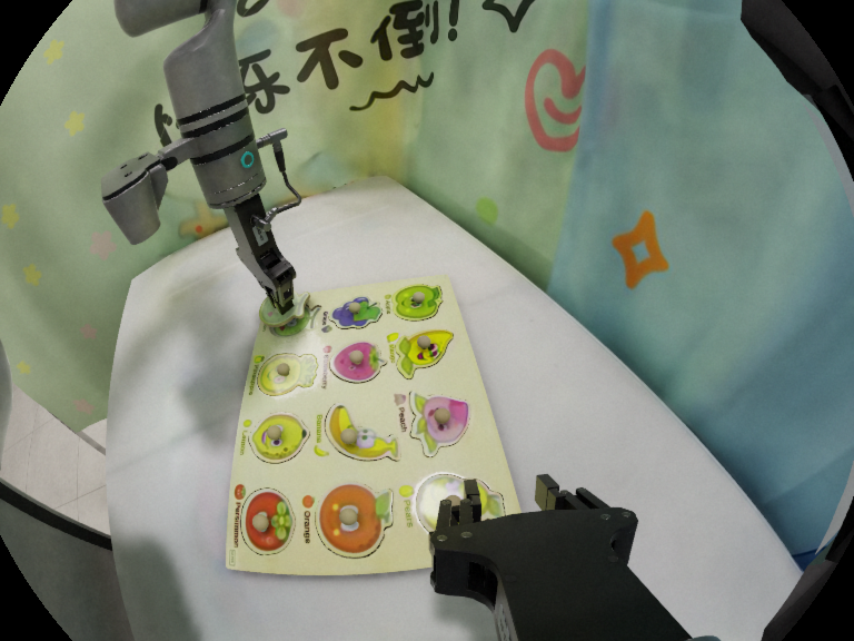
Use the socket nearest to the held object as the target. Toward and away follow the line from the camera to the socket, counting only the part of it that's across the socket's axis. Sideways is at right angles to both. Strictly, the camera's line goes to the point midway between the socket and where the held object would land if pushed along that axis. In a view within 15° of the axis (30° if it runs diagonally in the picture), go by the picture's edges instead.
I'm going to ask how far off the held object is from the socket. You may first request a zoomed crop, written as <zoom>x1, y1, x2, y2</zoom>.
<zoom>220, 240, 360, 380</zoom>
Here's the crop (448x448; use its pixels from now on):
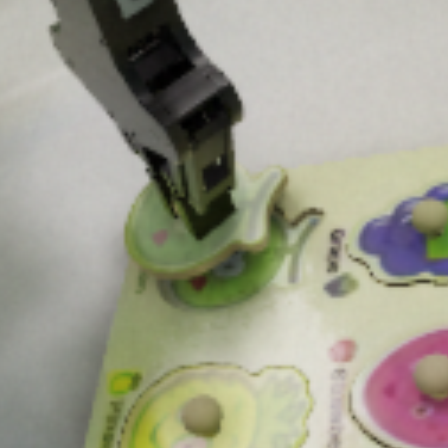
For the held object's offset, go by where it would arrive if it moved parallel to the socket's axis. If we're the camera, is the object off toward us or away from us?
away from us
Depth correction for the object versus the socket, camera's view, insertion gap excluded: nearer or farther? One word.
nearer
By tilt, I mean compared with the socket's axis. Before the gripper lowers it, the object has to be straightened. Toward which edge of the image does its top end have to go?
Right
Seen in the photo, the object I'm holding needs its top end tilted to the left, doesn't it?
No
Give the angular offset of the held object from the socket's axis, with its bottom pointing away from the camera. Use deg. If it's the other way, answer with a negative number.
5
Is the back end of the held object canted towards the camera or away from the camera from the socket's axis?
Towards
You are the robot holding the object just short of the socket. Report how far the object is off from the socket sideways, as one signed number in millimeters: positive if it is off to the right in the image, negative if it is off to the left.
-5.6 mm
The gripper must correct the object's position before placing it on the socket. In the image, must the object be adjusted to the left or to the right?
To the right
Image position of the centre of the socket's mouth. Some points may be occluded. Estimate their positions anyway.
(240, 250)
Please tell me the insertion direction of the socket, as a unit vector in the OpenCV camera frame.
[0.03, 0.70, 0.72]
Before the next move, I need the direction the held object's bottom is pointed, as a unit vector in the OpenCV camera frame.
[0.02, 0.63, 0.78]
